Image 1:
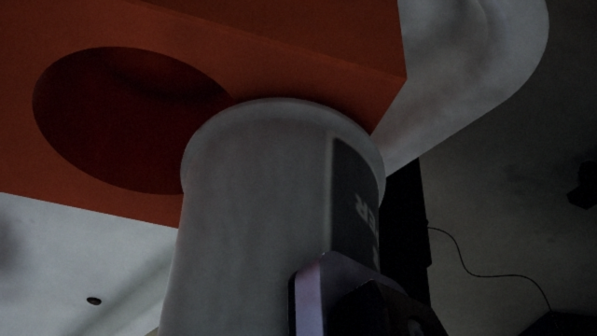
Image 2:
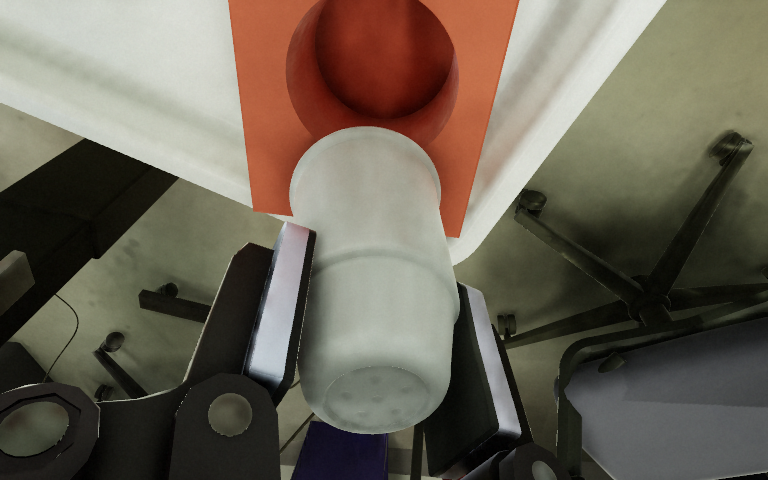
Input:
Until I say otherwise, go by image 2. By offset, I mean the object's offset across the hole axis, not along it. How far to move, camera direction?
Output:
32.2 mm toward the camera.
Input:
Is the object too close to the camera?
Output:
No.
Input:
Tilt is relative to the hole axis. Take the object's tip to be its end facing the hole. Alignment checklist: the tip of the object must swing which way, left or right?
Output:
right
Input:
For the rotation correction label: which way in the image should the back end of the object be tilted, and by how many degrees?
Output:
Left, 8°
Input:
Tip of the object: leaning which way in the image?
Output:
Left
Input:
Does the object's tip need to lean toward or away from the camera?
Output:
It needs to lean toward the camera.
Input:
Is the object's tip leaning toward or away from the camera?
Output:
It's leaning away from the camera.
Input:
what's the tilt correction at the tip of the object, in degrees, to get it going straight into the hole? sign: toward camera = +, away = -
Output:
+4°
